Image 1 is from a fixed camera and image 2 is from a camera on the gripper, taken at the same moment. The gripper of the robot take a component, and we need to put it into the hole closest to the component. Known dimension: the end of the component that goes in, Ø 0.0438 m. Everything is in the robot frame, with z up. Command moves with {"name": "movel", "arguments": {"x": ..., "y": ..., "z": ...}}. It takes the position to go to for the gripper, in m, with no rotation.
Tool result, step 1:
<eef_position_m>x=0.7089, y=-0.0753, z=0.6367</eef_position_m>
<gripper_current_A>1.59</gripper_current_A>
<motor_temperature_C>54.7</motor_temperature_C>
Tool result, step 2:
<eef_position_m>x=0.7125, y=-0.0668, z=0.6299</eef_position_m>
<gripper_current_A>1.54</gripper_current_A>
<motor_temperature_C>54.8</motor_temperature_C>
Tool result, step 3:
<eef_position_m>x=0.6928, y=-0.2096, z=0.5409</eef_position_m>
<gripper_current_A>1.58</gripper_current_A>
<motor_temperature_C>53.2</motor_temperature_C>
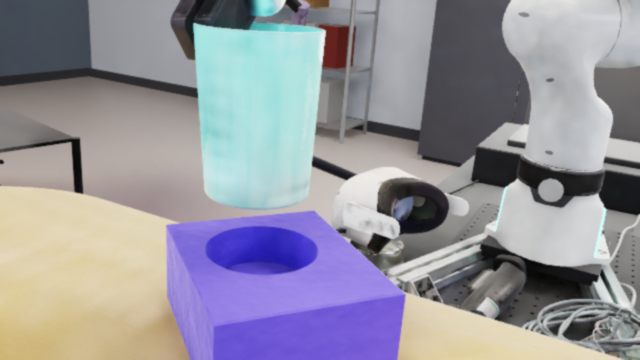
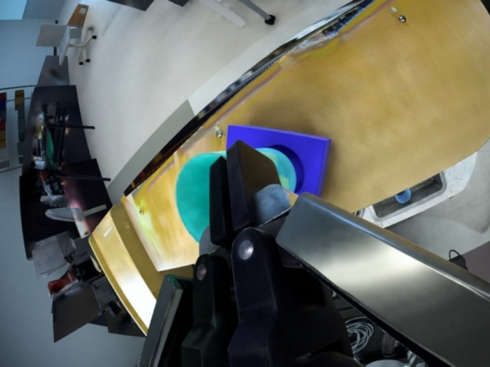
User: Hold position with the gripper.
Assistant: {"name": "movel", "arguments": {"x": 0.6928, "y": -0.2096, "z": 0.5409}}

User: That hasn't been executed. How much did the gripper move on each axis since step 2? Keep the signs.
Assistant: x=-0.0197, y=-0.1428, z=-0.0890
